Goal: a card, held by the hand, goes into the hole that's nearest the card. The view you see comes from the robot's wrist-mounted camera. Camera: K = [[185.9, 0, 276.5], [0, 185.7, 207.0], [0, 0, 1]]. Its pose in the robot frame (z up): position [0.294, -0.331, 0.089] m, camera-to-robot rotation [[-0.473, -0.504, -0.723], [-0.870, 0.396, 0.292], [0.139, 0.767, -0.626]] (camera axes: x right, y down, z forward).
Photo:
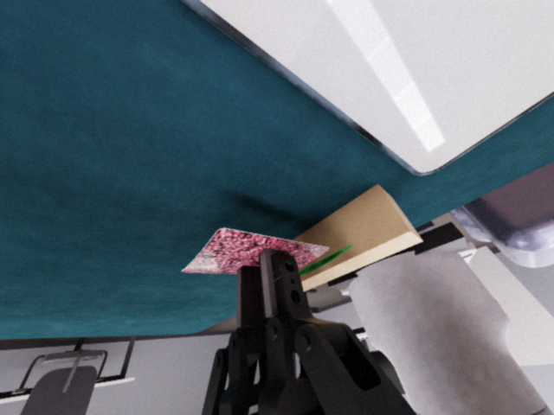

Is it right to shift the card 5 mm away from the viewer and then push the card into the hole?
No. That move goes the wrong way. Swing the card's rear end 6 degrees toward the top of the picture, pivoting on its leading end. Shift the card 5 mm toward the viewer. Then push it straight in.

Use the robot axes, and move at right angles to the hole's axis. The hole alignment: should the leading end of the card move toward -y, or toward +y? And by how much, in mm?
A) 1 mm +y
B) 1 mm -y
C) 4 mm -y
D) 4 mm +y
C

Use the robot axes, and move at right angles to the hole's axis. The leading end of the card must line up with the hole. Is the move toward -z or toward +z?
+z

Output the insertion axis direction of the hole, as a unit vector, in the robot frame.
[-0.94, -0.35, 0.00]

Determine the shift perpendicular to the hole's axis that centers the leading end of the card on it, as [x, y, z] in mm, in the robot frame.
[1.6, -4.2, 2.3]

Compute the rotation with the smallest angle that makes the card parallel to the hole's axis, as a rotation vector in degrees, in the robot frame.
[-2, 5, -3]
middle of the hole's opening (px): (315, 266)
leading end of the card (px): (304, 264)
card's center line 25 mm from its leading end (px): (282, 262)
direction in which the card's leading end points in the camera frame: [0.76, 0.24, 0.60]
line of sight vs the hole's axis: 39 degrees
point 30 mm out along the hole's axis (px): (289, 260)
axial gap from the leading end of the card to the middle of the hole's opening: 8 mm
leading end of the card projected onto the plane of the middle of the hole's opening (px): (310, 265)
